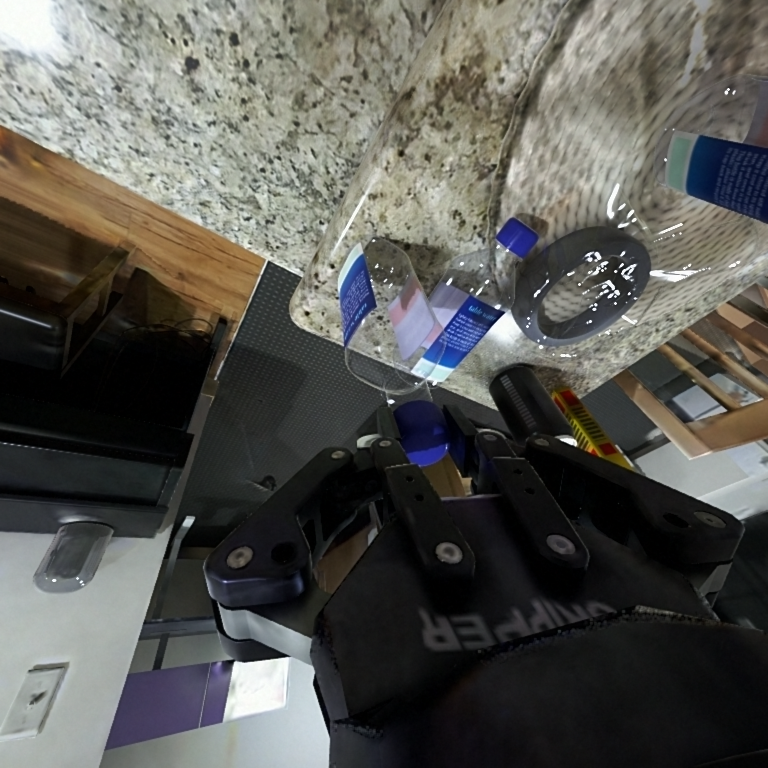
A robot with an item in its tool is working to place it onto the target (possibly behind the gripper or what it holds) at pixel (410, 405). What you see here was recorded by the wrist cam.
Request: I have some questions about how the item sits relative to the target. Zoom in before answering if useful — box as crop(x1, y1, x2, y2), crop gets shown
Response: crop(350, 360, 460, 470)
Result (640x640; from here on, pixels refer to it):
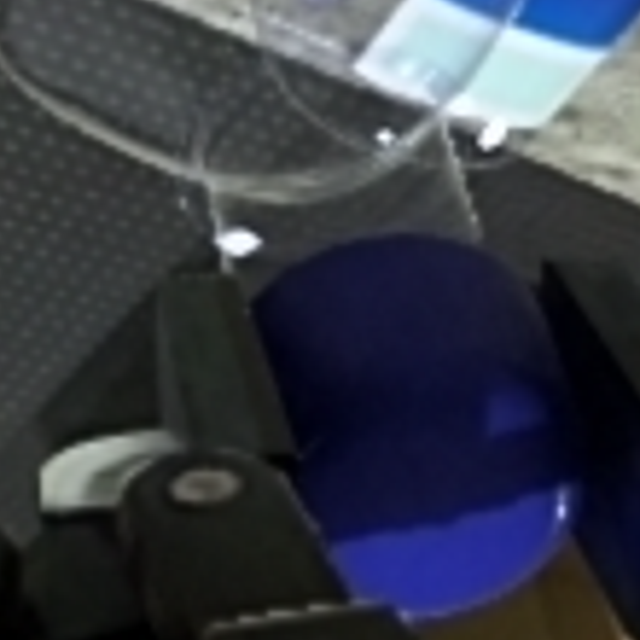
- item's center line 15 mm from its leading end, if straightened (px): [420, 499]
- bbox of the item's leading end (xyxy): [218, 230, 544, 484]
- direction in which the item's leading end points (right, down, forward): [-0.10, -0.55, 0.83]
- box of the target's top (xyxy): [228, 175, 479, 342]
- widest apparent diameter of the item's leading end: 331 px
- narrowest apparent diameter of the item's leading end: 247 px
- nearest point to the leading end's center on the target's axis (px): [382, 362]
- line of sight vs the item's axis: 42°
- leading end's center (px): [382, 363]

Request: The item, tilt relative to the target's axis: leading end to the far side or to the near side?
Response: far side

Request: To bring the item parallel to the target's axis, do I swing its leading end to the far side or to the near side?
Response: near side
